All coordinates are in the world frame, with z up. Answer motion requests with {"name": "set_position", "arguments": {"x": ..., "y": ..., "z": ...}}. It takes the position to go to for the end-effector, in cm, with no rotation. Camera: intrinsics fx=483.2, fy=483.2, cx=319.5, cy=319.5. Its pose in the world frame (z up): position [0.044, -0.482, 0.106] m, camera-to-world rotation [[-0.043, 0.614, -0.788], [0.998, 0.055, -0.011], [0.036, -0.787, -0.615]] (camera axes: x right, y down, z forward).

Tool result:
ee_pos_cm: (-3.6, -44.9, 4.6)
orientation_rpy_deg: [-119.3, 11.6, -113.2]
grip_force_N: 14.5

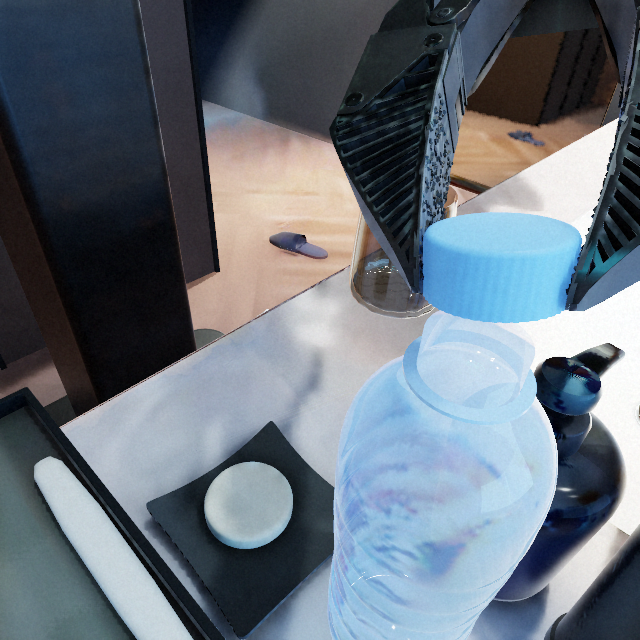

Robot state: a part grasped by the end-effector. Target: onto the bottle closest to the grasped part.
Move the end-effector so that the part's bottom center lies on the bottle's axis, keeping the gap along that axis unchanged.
{"name": "set_position", "arguments": {"x": -3.6, "y": -44.9, "z": 4.6}}
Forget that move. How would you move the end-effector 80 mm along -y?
{"name": "set_position", "arguments": {"x": -3.6, "y": -52.9, "z": 4.6}}
